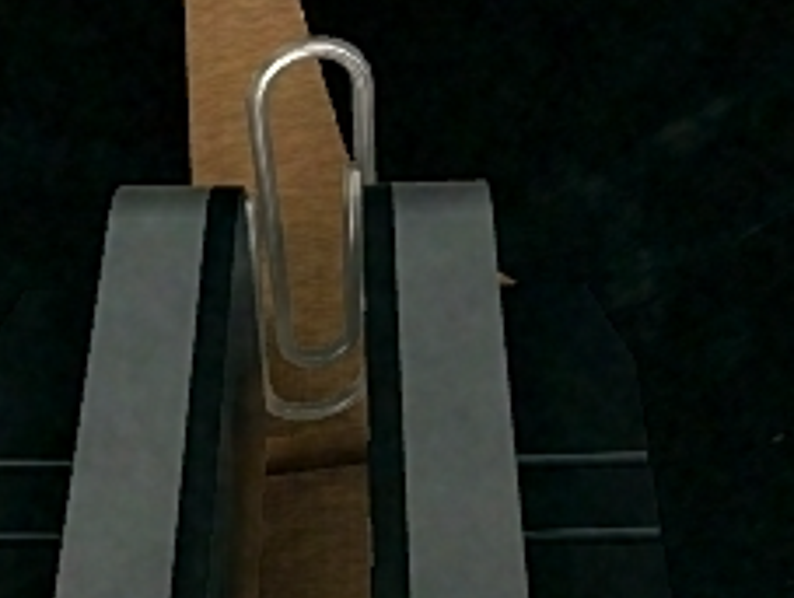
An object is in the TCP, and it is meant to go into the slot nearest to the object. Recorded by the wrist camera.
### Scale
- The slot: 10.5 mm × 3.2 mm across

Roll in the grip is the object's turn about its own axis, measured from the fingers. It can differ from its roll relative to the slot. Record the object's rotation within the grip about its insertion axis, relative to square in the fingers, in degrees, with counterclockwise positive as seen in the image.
+16°
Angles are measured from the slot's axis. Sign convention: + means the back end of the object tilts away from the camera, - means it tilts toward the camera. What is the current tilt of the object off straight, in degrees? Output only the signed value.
+5
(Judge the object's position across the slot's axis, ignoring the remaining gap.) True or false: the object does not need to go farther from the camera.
False
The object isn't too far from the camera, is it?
No, it isn't.
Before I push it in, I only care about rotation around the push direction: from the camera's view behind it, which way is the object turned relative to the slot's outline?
Counterclockwise
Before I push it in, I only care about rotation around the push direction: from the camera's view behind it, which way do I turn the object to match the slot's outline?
Clockwise
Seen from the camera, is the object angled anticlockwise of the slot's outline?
Yes
